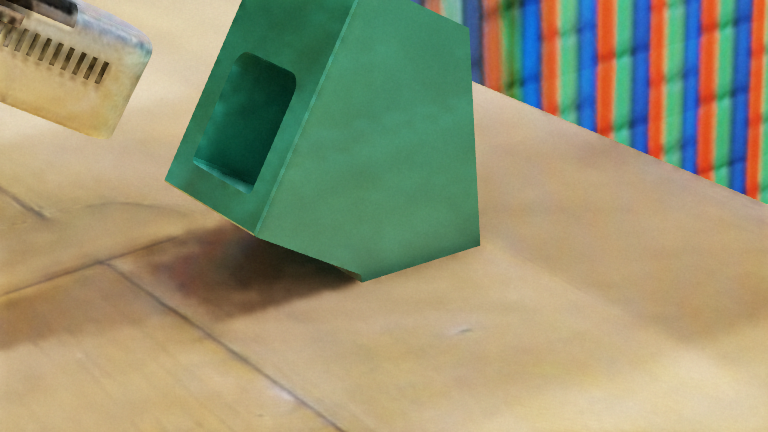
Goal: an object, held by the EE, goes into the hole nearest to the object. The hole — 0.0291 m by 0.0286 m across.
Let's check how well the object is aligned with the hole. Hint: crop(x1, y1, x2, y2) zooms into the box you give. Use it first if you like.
crop(0, 0, 410, 410)
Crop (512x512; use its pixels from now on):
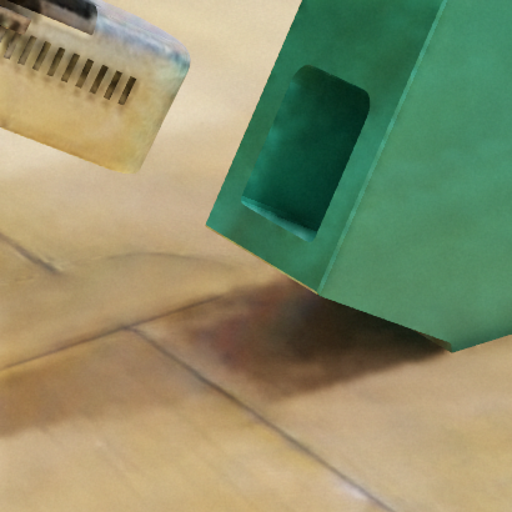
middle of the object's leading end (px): (160, 107)
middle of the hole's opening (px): (305, 150)
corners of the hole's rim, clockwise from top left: (300, 59), (376, 95), (312, 244), (238, 202)
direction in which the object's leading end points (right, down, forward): [0.74, 0.29, 0.61]
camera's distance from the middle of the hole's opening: 48.5 cm
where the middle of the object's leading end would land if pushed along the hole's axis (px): (302, 164)
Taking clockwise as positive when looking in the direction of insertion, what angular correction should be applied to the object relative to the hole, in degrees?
-5°
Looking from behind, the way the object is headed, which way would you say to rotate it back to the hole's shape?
Counterclockwise.
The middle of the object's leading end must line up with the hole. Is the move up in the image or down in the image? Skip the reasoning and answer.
up
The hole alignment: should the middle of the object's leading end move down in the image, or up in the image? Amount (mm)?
up, 2.5 mm
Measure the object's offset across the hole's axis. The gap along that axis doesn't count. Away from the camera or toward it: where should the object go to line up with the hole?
Away from it
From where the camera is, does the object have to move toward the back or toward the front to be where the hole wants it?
back
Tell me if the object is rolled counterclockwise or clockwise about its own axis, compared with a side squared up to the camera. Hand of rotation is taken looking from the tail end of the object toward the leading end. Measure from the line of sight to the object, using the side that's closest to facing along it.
clockwise
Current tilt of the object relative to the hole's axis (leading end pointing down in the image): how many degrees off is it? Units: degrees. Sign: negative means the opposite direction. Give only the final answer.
0
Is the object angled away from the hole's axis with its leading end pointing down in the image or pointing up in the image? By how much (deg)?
0 deg
